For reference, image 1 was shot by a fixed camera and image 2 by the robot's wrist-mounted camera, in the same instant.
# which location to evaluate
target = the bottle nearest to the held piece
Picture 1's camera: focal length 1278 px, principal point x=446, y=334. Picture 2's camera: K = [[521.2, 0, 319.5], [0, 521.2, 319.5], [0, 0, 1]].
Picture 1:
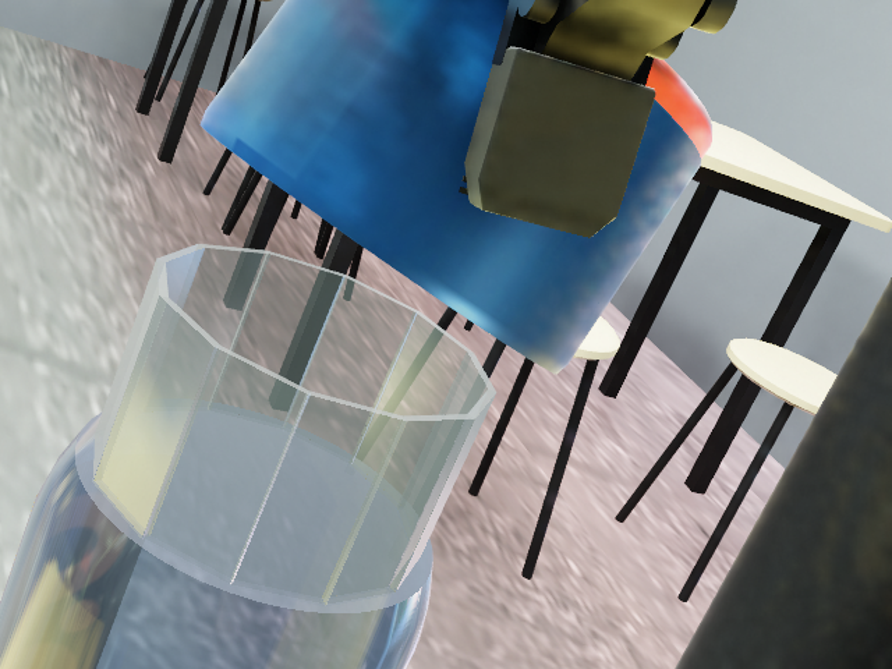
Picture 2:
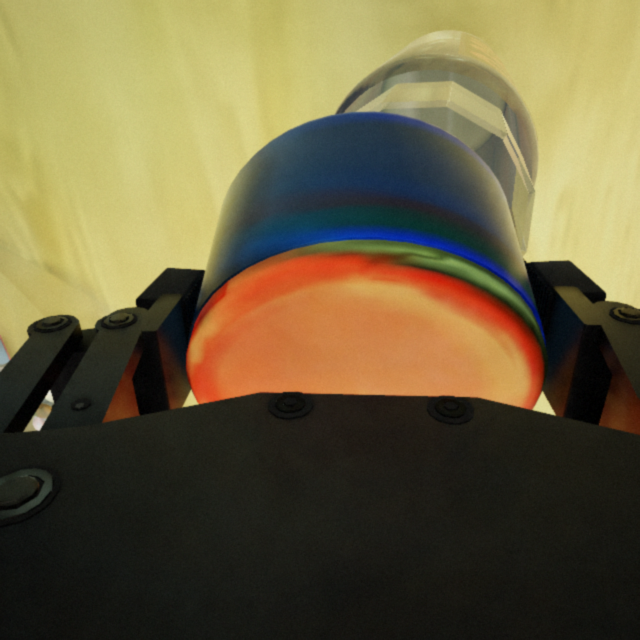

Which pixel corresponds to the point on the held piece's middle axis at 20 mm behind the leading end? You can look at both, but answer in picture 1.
x=460, y=136
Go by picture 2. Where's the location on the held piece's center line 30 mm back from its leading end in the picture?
x=361, y=350
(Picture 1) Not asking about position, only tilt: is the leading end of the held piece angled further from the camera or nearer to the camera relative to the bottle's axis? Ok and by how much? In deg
Nearer, 13.7°
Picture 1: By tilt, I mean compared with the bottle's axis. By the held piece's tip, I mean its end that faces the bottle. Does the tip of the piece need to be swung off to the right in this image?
Yes.
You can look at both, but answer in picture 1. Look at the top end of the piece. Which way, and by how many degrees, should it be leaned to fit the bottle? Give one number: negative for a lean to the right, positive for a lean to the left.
+12.5°
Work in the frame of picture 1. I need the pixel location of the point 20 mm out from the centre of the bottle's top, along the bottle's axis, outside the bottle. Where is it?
x=376, y=211
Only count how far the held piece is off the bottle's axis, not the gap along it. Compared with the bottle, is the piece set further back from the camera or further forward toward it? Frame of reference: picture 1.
Further forward
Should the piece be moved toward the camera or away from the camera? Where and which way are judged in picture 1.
away from the camera
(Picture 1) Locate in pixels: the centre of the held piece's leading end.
x=381, y=250
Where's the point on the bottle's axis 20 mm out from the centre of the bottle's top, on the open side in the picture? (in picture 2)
x=404, y=253
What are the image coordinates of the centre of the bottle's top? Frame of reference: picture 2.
x=412, y=221
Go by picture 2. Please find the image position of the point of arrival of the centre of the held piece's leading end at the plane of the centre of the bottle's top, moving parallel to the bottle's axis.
x=372, y=220
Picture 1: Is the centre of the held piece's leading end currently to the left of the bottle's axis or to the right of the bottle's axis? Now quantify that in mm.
Right, 2.8 mm
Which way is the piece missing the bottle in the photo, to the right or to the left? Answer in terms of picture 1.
It's missing it to the right.
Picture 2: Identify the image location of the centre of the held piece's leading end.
x=361, y=247
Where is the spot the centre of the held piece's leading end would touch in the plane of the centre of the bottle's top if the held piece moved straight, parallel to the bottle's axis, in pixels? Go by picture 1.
x=338, y=353
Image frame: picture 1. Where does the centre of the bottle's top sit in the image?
x=330, y=326
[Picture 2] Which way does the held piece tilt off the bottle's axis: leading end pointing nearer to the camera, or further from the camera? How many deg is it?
Nearer, 12.7°
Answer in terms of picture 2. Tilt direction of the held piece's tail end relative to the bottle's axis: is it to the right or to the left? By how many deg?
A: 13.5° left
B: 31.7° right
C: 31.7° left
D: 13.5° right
D
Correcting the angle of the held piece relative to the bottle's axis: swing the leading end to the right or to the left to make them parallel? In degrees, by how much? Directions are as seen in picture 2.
Right, 13.5°
